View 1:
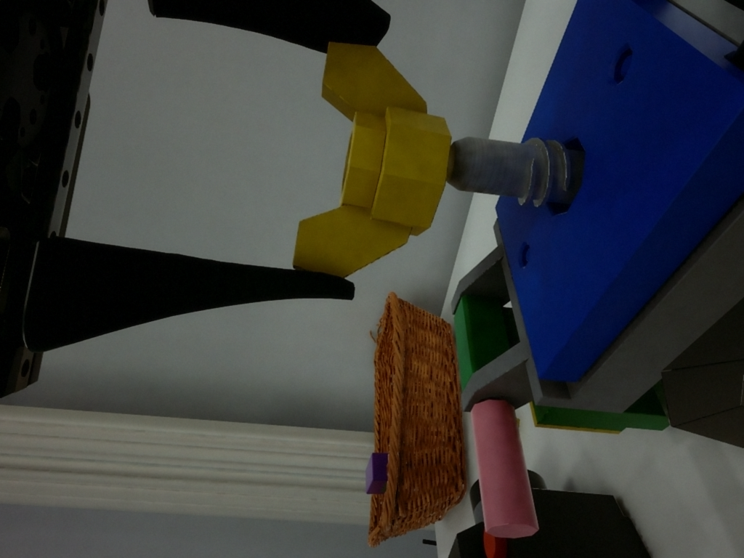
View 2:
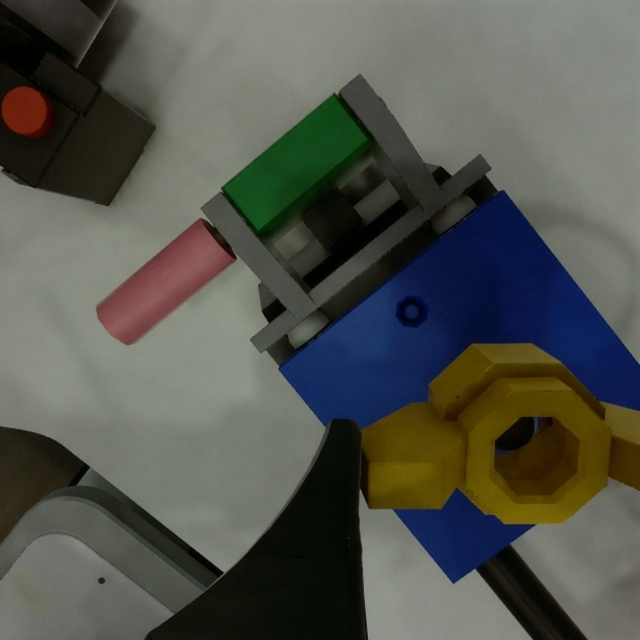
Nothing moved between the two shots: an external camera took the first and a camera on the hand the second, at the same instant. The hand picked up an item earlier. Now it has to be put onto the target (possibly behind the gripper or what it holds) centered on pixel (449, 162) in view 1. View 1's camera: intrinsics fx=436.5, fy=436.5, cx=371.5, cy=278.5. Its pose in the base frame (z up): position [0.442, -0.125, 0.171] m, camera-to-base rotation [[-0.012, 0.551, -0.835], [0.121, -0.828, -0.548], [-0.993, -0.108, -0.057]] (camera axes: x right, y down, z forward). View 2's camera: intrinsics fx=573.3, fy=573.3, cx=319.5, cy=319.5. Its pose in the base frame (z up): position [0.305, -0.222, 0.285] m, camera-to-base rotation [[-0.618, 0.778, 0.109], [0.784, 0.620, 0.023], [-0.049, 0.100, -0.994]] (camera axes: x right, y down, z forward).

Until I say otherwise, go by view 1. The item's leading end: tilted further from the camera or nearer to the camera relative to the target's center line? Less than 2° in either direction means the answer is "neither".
further
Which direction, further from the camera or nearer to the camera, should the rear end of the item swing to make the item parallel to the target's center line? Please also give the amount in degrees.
further, 4°
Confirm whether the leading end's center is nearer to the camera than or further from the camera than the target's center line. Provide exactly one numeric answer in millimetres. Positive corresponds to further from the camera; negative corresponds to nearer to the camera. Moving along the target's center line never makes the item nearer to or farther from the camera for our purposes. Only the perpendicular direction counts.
+3.3
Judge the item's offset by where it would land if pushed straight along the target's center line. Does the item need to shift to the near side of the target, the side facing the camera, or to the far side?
near
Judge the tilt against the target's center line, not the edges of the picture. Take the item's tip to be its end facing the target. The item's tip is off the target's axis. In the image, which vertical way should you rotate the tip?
Up
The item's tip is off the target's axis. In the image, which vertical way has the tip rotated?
Down
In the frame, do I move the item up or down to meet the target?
up
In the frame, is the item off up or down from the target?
down
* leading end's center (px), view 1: [432, 179]
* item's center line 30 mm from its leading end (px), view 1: [337, 160]
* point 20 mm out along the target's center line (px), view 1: [384, 154]
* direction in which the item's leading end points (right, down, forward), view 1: [0.98, 0.16, 0.14]
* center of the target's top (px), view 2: [510, 427]
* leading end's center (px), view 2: [497, 411]
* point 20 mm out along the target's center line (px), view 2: [536, 453]
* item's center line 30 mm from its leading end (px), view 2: [544, 466]
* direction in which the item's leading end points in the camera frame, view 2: [0.01, -0.19, 0.98]
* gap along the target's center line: 4.1 mm
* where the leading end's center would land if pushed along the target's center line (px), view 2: [493, 407]
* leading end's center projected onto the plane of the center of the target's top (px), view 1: [444, 181]
